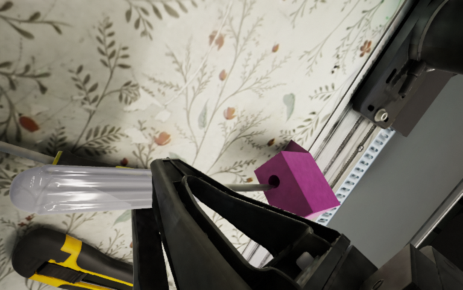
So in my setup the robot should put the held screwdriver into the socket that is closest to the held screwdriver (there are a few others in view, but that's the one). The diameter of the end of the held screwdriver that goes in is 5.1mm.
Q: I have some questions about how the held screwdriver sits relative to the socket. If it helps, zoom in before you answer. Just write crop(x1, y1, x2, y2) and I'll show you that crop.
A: crop(220, 130, 320, 230)
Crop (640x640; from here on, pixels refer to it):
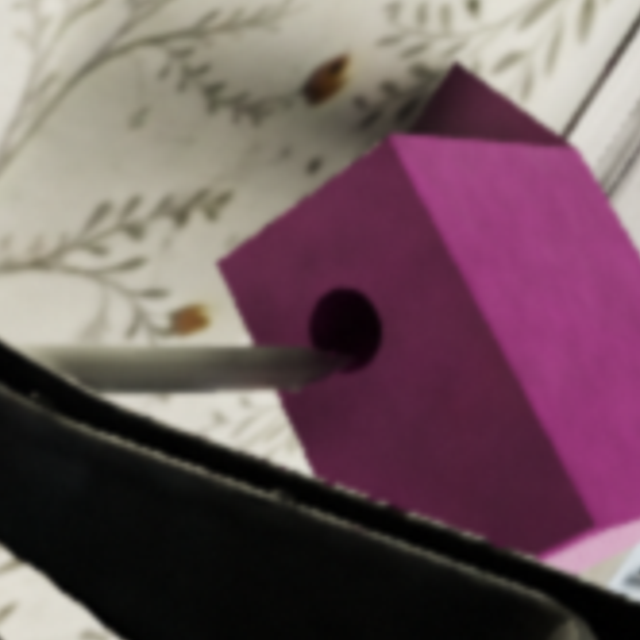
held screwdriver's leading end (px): (338, 368)
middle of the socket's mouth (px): (344, 330)
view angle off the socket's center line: 34 deg
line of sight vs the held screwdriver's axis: 33 deg
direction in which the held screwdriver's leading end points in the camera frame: [0.67, 0.12, 0.74]
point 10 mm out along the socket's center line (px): (296, 334)
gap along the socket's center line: 11.2 mm
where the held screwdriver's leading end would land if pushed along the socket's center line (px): (391, 362)

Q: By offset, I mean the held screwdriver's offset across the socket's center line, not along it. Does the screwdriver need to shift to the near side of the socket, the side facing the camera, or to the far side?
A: far

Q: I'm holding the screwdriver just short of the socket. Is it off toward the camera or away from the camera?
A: It's off toward the camera.

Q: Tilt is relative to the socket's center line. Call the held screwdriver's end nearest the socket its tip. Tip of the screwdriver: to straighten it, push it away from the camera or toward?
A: Toward

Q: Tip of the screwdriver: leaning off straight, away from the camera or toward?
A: Away

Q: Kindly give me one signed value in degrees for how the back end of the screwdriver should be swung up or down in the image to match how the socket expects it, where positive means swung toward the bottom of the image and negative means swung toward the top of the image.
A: +3°

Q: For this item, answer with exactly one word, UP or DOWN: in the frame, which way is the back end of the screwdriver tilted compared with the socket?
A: UP
